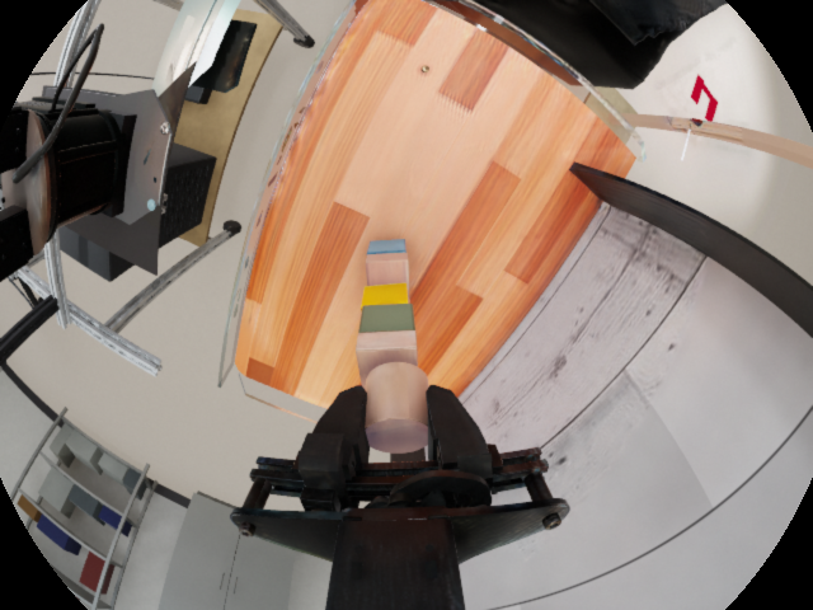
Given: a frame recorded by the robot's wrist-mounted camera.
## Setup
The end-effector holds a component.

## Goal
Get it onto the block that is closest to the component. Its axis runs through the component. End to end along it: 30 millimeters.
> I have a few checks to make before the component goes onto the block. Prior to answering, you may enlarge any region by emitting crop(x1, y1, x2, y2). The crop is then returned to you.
crop(320, 300, 480, 460)
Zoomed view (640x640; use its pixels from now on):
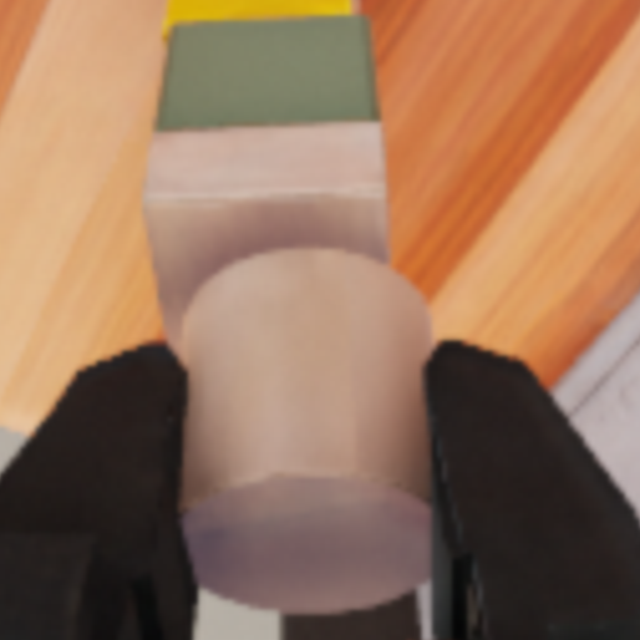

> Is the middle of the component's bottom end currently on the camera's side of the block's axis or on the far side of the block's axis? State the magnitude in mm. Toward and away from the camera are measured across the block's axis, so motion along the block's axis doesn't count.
camera's side, 3.1 mm

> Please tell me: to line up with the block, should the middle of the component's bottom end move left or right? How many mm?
left, 4.4 mm

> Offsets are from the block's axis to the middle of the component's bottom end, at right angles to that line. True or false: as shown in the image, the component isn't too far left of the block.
True

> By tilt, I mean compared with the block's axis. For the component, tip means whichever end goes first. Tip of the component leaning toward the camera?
Yes

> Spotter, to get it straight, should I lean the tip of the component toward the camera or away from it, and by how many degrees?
Away from the camera, 4°
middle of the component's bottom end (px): (307, 331)
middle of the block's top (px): (271, 285)
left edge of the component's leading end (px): (183, 329)
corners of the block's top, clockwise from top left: (138, 199), (389, 189), (392, 360), (168, 368)
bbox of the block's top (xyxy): [138, 189, 392, 368]
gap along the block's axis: 11.1 mm
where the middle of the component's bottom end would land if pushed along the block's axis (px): (307, 268)
